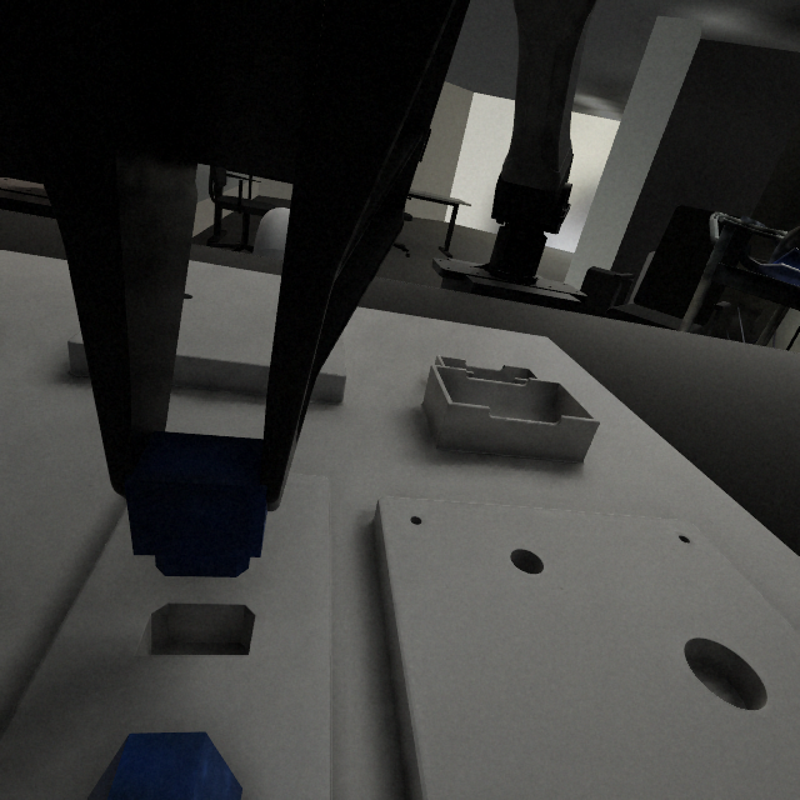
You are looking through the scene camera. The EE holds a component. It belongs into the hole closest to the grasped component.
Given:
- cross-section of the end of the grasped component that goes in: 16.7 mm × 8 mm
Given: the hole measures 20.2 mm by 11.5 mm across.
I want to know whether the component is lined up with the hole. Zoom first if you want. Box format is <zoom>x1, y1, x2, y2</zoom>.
<zoom>10, 390, 340, 720</zoom>
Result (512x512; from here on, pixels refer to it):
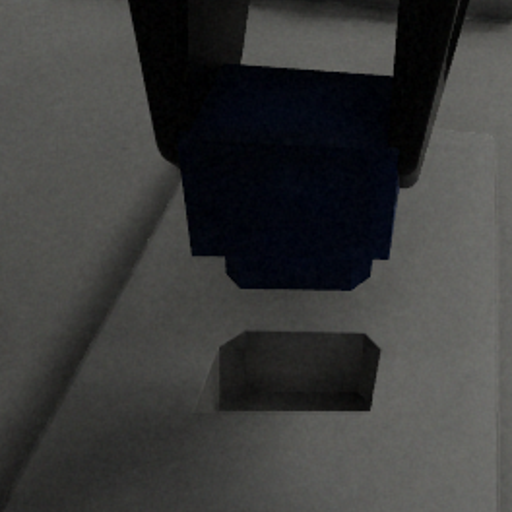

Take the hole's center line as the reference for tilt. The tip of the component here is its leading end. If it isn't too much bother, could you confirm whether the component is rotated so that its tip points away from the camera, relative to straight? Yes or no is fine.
Yes

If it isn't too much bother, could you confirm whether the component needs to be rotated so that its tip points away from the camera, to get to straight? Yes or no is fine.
No

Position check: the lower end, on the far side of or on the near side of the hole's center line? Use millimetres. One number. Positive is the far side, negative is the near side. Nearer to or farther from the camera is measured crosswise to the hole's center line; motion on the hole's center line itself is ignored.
3.8

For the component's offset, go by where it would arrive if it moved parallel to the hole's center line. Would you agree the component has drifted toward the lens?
No

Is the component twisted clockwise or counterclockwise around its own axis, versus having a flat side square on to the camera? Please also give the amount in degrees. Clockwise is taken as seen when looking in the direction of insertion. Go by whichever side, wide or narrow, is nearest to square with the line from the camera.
11° clockwise

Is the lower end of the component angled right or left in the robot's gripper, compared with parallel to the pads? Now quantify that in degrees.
1° left

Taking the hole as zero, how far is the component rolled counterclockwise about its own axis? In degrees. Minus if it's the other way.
1
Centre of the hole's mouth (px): (295, 369)
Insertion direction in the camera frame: [-0.20, 0.88, 0.43]
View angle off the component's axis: 38°
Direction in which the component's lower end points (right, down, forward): [-0.21, 0.82, 0.53]

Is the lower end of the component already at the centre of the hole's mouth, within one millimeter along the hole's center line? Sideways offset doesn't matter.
No
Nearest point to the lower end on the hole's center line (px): (297, 287)
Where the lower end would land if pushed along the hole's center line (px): (299, 344)
